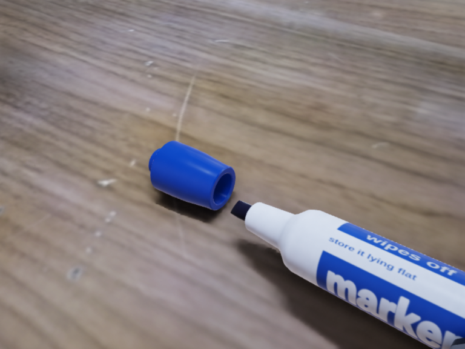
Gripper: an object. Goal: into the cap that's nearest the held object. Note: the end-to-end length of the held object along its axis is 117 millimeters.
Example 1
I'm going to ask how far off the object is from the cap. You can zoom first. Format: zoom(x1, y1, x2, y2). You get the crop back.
zoom(160, 100, 340, 280)
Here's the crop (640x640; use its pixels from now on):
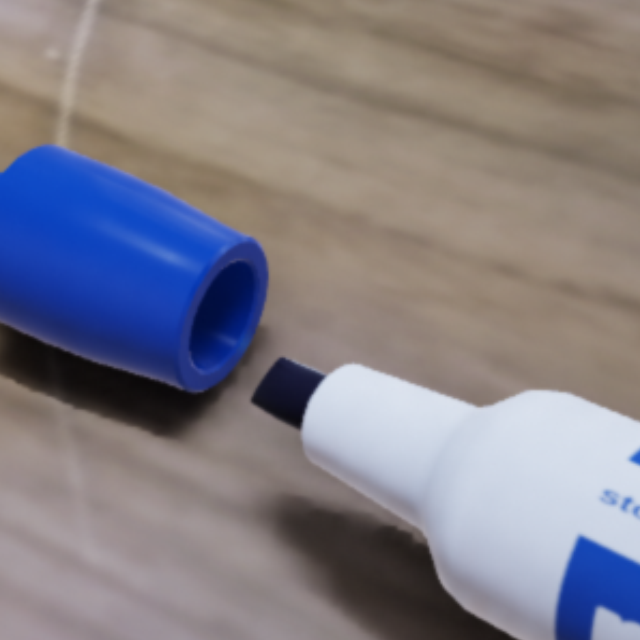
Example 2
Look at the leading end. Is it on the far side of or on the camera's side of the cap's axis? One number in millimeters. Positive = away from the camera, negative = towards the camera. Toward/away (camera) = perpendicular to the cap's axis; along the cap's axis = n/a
-8.6
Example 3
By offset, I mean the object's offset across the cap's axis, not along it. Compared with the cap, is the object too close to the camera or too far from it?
Too close
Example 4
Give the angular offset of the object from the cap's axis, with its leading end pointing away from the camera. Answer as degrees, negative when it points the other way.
+11
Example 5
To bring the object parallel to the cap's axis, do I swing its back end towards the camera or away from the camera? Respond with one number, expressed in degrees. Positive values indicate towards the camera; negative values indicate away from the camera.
-11
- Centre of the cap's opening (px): (224, 316)
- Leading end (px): (253, 385)
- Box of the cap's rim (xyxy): [191, 262, 256, 370]
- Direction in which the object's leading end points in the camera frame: [-0.74, -0.32, 0.60]
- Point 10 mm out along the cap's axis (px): (317, 355)
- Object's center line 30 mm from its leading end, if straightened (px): (576, 528)
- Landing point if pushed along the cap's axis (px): (164, 345)
